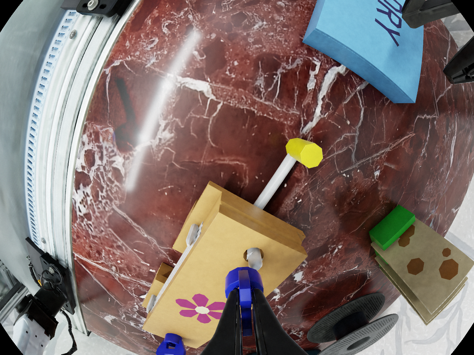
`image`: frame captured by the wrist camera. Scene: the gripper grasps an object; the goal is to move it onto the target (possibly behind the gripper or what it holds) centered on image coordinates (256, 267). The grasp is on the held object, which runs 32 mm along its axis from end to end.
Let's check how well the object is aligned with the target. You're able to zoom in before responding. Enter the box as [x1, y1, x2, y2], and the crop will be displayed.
[180, 240, 280, 340]
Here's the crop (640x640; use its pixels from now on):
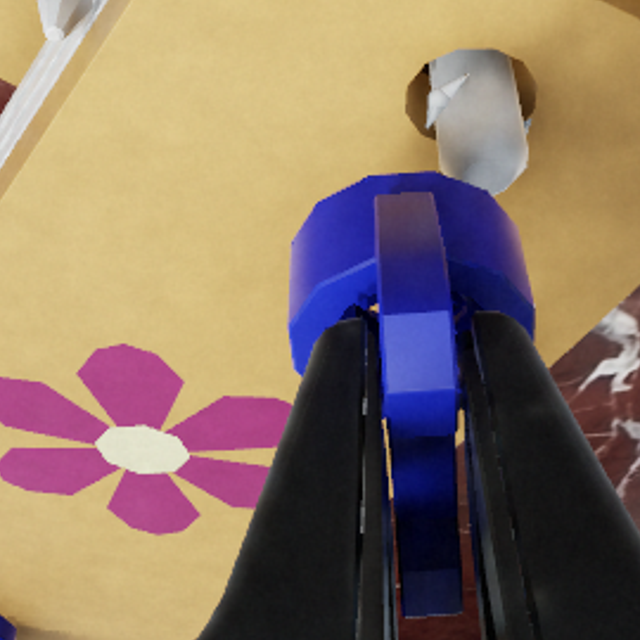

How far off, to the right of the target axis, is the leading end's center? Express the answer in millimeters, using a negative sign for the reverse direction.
-9

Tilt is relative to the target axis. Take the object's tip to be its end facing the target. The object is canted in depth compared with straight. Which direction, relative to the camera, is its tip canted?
Away from the camera

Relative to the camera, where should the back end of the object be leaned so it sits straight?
Away from the camera

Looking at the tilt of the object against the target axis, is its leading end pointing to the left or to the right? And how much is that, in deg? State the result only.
1.0 deg left

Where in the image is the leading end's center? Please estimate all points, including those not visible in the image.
(405, 255)

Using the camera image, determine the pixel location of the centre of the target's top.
(487, 179)

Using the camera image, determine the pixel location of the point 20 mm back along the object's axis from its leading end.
(418, 407)

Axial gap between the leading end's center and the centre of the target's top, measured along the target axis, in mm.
10 mm

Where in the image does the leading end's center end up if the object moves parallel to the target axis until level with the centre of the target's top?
(401, 183)
